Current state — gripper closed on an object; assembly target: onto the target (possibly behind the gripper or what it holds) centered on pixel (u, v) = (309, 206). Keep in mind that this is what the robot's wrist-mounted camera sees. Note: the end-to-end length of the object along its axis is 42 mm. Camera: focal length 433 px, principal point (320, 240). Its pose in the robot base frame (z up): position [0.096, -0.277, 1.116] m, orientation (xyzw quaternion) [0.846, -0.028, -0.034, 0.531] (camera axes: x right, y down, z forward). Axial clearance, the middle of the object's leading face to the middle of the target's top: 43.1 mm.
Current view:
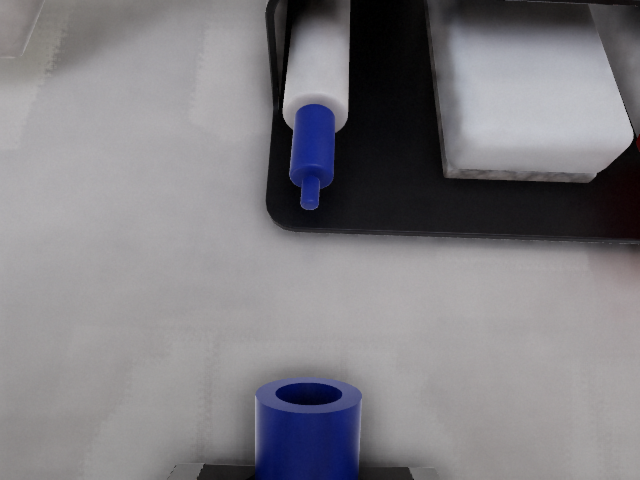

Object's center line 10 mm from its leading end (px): (307, 449)
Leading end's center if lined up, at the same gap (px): (300, 397)
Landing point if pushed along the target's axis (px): (316, 188)

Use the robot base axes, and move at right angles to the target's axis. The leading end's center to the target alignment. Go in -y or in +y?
-y

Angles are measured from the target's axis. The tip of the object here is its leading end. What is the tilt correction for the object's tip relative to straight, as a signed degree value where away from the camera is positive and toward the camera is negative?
+25°

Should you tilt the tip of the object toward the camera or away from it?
away

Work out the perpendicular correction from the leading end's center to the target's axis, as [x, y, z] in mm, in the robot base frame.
[-2.5, -8.0, 0.0]

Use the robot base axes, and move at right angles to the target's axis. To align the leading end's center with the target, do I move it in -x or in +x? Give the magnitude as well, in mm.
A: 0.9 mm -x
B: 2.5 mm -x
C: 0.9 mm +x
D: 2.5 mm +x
B

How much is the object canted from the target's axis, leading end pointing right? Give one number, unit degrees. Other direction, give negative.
-1

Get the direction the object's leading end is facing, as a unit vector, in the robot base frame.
[0.03, 0.42, -0.91]

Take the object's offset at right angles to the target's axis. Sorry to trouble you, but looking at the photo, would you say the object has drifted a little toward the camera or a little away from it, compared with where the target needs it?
toward

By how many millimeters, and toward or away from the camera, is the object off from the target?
8.3 mm toward the camera.
